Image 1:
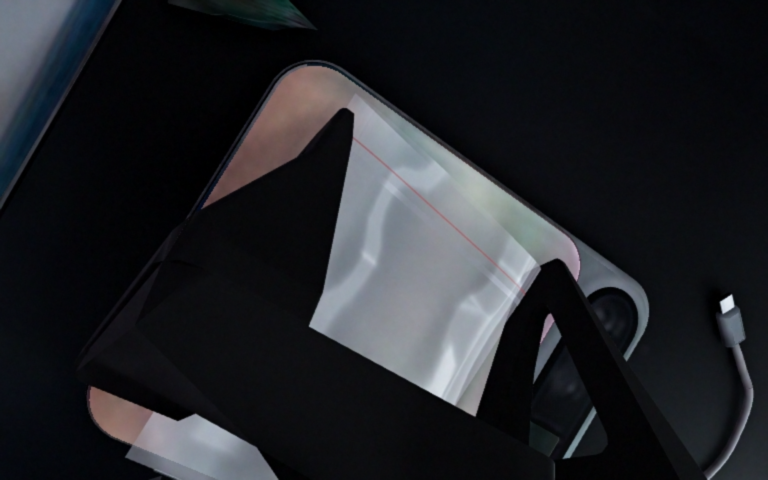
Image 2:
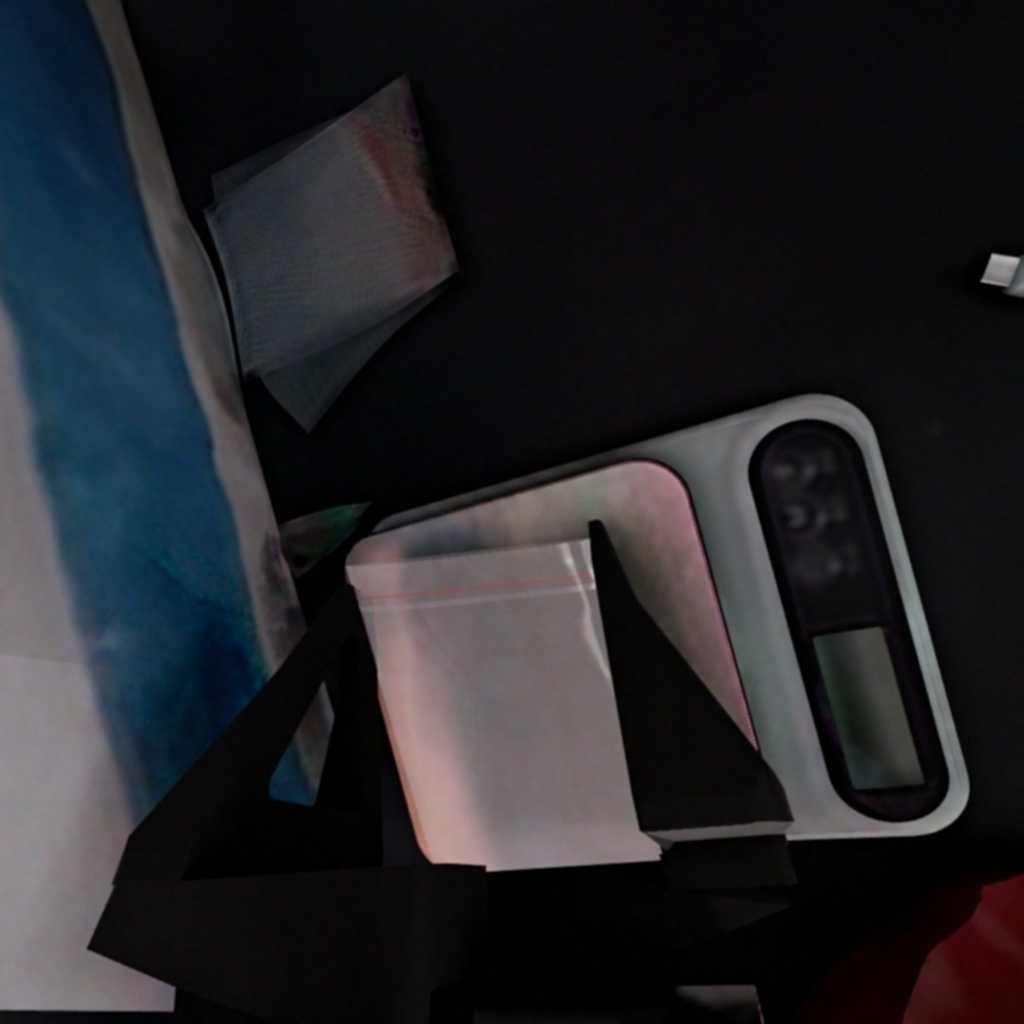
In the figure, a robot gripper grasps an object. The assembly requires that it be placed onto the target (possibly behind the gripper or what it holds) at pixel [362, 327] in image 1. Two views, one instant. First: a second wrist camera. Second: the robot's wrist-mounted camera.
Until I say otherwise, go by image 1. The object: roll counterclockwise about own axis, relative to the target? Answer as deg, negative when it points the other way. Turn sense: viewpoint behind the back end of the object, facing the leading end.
-1

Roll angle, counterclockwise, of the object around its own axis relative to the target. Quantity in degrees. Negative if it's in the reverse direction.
-1

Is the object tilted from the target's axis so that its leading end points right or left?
Left

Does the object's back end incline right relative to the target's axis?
Yes

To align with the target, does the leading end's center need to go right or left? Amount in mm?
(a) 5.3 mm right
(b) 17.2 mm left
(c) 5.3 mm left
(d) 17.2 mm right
a

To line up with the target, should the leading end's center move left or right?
Right

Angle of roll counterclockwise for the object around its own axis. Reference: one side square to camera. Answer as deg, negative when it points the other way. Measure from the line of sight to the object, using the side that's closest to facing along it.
25

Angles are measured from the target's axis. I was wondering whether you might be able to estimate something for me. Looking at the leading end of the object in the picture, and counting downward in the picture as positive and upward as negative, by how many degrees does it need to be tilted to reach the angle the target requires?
+4°
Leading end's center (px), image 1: (356, 345)
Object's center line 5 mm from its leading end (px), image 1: (361, 352)
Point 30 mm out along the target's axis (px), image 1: (388, 359)
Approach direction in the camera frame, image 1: [-0.27, -0.13, 0.96]
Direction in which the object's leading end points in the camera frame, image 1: [-0.30, -0.20, 0.93]
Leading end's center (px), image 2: (511, 721)
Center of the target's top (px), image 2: (535, 688)
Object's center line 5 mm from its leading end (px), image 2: (507, 730)
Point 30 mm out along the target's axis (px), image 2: (506, 734)
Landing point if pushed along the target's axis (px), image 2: (526, 698)
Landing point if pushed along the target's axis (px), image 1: (346, 329)

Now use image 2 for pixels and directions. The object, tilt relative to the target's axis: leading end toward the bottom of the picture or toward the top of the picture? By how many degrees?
Up, 1 deg
